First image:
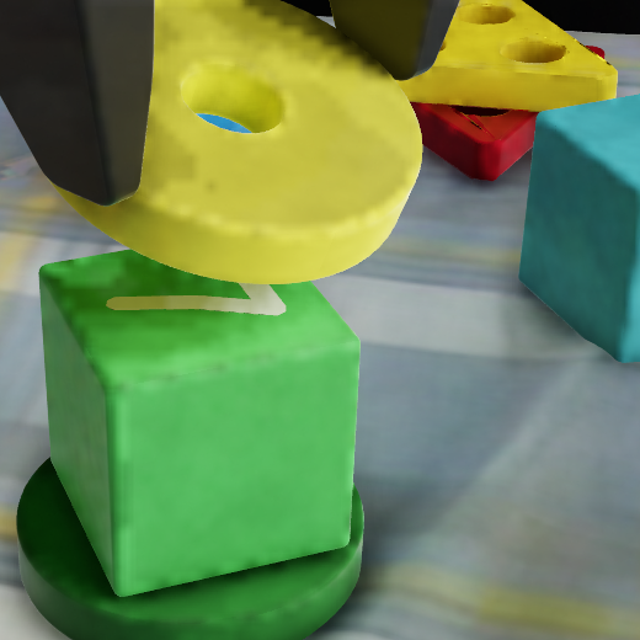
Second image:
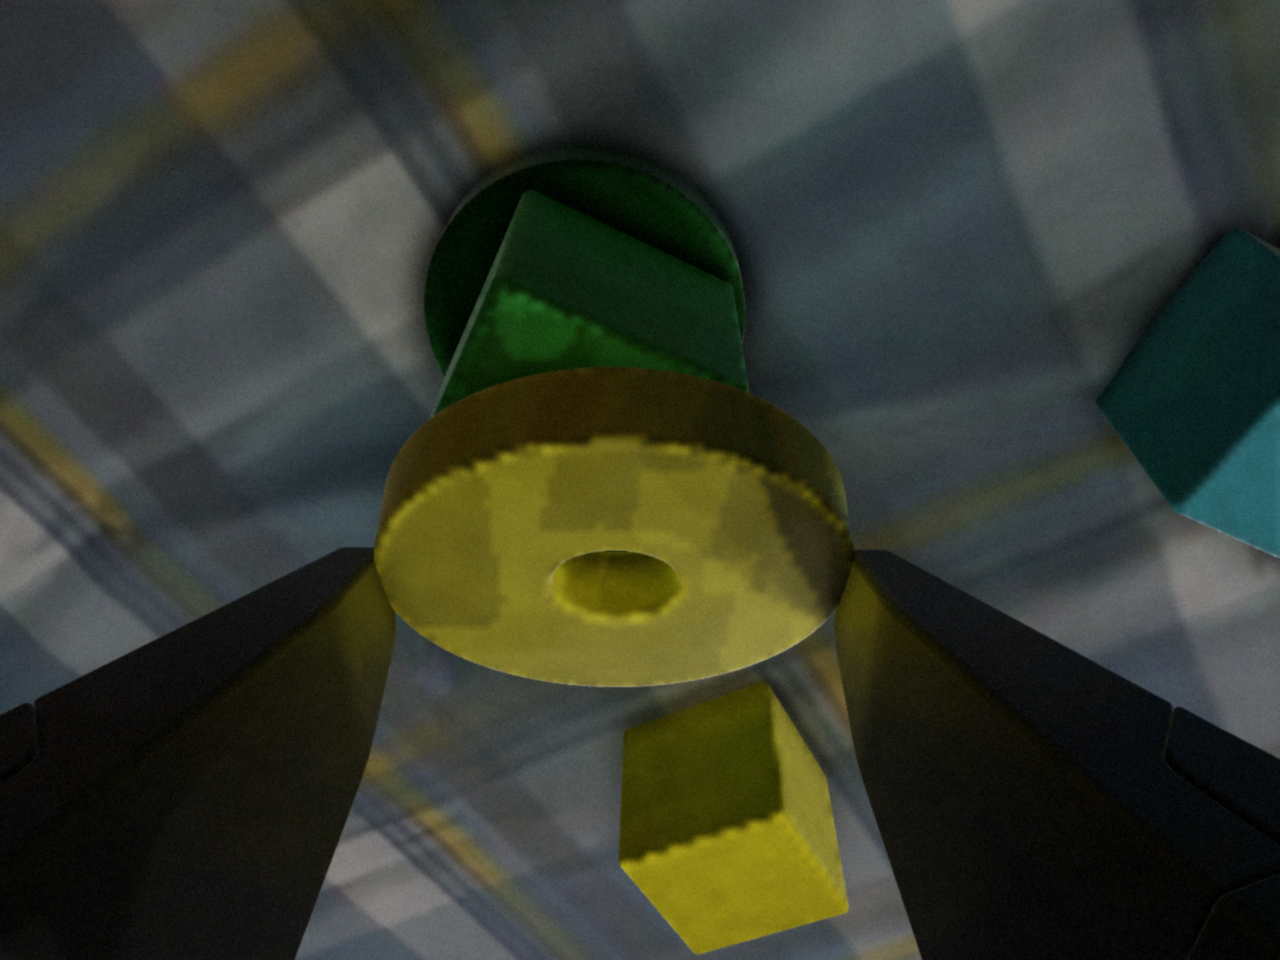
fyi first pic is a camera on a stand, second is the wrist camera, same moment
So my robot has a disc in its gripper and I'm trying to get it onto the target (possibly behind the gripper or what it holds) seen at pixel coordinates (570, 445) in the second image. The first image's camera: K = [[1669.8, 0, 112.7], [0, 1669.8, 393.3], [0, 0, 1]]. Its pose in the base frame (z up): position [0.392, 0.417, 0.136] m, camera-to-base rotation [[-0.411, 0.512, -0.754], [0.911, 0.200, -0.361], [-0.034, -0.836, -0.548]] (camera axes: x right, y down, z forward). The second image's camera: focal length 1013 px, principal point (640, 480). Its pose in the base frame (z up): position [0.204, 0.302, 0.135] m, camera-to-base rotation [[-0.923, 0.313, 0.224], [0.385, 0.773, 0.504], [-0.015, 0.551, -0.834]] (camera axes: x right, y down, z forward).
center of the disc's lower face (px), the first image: (215, 150)
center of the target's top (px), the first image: (192, 297)
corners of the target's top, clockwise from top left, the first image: (34, 261), (266, 220), (366, 337), (106, 389)
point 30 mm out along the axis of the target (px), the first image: (190, 54)
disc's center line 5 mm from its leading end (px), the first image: (227, 115)
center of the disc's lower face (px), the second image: (615, 517)
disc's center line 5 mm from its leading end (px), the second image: (615, 561)
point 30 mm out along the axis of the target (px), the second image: (545, 625)
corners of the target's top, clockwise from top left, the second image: (493, 274), (755, 391), (633, 586), (398, 495)
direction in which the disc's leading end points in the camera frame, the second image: [-0.01, -0.81, 0.59]
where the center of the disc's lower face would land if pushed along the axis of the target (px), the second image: (620, 431)
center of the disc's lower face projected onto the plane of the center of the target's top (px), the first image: (215, 275)
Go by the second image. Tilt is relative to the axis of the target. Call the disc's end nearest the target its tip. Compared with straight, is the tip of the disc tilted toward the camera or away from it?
The tip is tilted 20° toward the camera.
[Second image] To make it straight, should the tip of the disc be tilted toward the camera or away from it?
The tip should be tilted 20° away from the camera.
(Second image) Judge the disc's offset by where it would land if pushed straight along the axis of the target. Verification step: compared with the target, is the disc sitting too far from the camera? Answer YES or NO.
NO
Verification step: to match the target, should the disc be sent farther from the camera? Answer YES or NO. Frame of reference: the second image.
YES
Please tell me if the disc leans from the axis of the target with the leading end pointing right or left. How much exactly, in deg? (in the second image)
3 degrees left
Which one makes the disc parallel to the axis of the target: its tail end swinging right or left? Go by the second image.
left
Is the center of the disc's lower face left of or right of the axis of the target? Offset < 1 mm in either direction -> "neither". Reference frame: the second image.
right
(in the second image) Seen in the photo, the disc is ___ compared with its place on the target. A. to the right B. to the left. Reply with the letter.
A
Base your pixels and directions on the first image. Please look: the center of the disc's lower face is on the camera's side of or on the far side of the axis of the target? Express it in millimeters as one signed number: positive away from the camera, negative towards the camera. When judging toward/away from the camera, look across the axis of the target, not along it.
5
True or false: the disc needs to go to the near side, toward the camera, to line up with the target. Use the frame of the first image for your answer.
True
